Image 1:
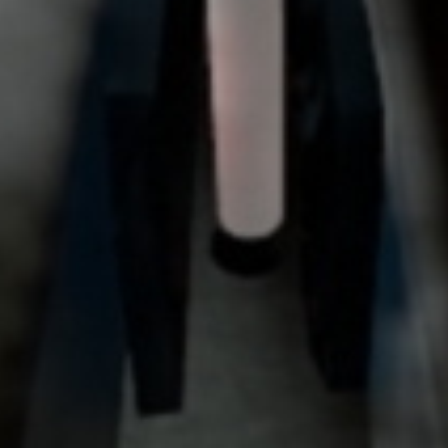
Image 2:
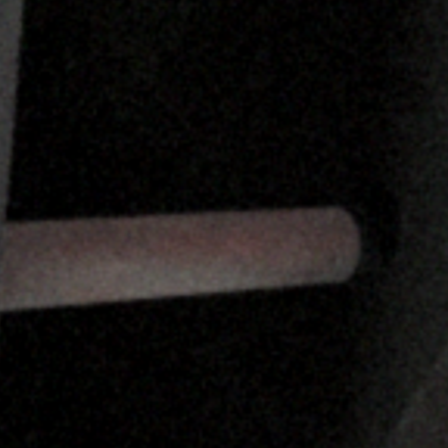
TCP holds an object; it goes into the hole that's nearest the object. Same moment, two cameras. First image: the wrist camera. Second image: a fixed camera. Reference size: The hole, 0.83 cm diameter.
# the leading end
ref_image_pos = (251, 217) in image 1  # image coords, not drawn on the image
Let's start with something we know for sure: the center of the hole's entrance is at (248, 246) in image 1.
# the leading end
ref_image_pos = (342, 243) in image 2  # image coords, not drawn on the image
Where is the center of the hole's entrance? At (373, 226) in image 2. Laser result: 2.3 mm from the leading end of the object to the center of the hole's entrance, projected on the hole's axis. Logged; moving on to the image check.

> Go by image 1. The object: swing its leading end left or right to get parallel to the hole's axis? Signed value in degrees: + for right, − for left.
0
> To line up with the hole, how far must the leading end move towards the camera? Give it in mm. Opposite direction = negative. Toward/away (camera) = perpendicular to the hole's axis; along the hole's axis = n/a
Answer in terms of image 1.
2.2
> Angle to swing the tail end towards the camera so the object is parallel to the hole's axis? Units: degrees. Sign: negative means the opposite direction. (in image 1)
4
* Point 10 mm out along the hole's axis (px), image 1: (247, 187)
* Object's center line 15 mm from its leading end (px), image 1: (248, 115)
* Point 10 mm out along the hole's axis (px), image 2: (277, 225)
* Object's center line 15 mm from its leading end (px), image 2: (190, 254)
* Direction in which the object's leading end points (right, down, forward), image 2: [0.75, -0.04, 0.66]
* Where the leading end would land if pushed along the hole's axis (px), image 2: (363, 243)
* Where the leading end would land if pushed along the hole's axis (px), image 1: (251, 230)
